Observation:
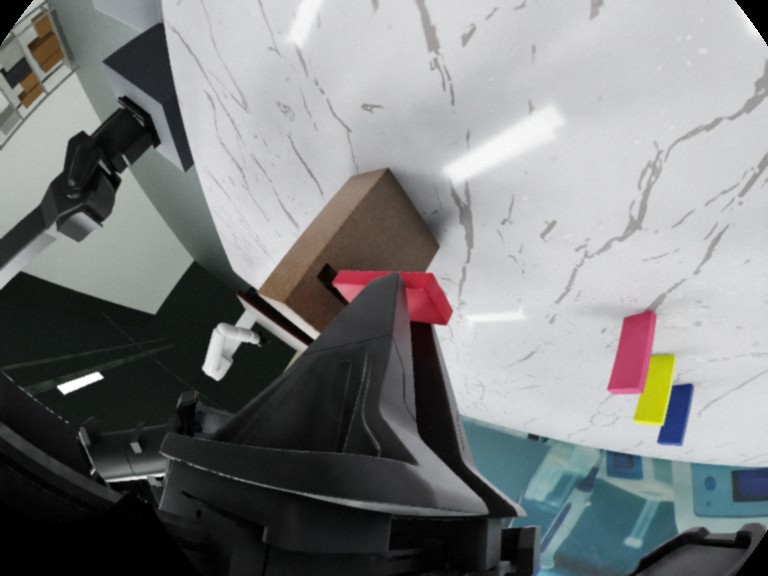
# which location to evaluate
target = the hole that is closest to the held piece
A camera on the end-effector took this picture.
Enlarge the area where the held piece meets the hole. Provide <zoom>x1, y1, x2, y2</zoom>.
<zoom>300, 190, 520, 410</zoom>
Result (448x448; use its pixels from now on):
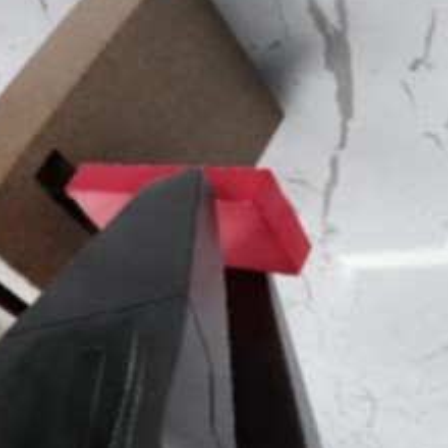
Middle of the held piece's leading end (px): (99, 208)
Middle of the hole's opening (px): (74, 194)
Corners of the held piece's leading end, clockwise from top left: (81, 162), (132, 225), (116, 250), (62, 188)
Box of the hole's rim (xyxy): [32, 147, 113, 237]
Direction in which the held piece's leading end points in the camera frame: [-0.75, -0.05, 0.66]
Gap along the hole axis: 11.4 mm
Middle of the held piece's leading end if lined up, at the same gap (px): (106, 200)
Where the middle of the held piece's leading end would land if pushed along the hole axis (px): (68, 201)
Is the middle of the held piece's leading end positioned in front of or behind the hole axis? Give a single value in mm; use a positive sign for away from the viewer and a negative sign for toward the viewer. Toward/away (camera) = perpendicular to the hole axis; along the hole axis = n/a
-1.4
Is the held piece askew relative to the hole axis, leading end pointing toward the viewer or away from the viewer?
Toward
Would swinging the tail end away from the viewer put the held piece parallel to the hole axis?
No
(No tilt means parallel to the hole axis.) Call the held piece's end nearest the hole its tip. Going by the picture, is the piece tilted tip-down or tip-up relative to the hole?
tip-down
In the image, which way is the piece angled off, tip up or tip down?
Tip down
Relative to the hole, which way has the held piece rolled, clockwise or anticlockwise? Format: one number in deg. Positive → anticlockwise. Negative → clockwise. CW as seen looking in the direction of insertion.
-4.0
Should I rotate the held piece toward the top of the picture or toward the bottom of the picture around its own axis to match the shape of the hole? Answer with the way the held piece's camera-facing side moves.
Down
